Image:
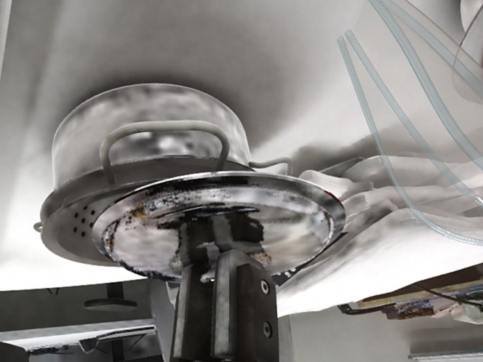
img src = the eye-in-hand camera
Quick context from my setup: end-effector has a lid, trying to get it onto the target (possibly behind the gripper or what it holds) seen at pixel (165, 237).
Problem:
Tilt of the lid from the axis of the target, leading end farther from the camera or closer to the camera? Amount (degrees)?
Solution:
Farther, 5 degrees
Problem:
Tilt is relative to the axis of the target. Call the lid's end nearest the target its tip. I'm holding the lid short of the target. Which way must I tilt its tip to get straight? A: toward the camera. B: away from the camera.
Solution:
A
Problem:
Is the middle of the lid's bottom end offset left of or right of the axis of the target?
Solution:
Right
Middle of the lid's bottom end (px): (217, 241)
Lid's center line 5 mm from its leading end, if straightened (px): (219, 253)
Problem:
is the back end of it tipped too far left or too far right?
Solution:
left
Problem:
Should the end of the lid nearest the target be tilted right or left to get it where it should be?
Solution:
left
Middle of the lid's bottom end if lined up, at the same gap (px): (167, 258)
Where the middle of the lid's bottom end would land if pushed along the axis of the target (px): (213, 219)
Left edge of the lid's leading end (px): (99, 247)
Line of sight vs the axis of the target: 71 degrees
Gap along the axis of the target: 10 mm
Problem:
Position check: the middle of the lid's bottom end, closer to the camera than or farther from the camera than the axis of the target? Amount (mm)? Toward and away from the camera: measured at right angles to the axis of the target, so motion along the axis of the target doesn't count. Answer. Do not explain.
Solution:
Closer, 13 mm
